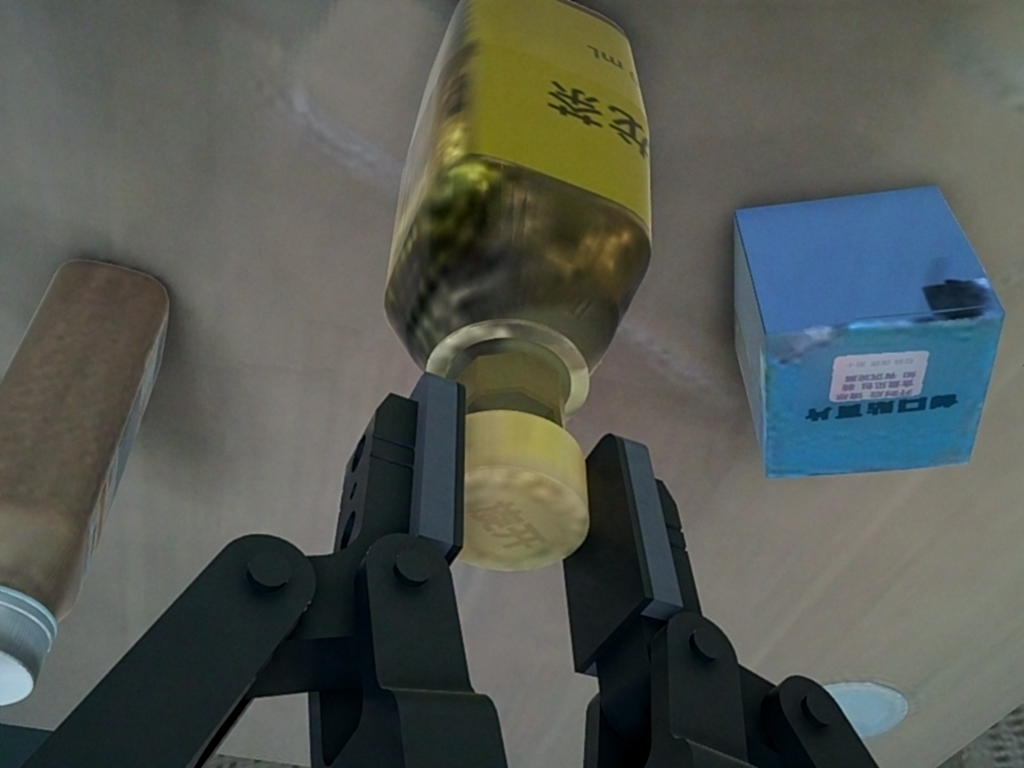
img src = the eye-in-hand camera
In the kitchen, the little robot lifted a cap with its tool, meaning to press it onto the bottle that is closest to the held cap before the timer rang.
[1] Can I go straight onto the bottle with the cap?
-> Not yet. Shift the cap 14.9 mm away from the viewer. Then guide it straight on.
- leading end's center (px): [502, 461]
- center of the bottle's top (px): [507, 427]
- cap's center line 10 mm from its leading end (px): [500, 506]
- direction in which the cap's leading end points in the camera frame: [0.03, -0.71, 0.70]
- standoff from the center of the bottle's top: 22.8 mm
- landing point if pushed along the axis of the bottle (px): [507, 375]
